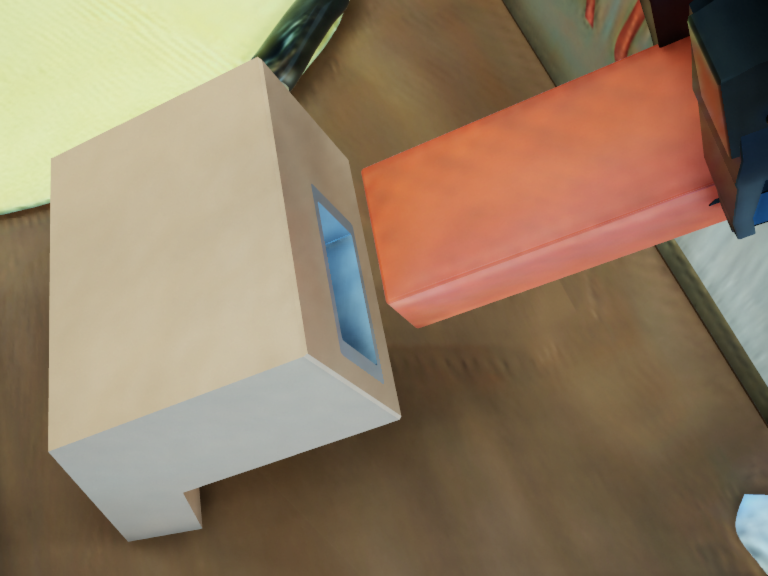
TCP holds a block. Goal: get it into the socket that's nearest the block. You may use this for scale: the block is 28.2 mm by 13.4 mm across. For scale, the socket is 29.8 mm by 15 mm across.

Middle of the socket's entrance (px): (347, 282)
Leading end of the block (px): (387, 249)
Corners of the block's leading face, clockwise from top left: (359, 168), (389, 201), (416, 330), (385, 304)
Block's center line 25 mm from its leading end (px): (517, 198)
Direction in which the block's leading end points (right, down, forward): [-0.89, 0.33, 0.30]
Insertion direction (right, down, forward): [-0.90, 0.35, 0.28]
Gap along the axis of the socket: 10.6 mm
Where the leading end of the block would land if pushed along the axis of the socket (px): (336, 269)
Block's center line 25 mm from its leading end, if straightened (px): (517, 197)
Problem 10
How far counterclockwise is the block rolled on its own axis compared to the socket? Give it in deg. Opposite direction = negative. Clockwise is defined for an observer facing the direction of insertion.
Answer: 1
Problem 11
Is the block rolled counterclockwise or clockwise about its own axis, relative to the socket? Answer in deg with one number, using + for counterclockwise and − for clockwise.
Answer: 1
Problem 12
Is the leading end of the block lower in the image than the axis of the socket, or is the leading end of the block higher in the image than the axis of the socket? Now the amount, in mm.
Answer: 3.1 mm higher
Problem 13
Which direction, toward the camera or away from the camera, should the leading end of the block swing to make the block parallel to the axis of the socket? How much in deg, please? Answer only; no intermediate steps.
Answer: 1° toward
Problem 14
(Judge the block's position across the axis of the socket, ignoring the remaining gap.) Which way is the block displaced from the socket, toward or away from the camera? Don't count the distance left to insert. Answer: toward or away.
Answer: toward
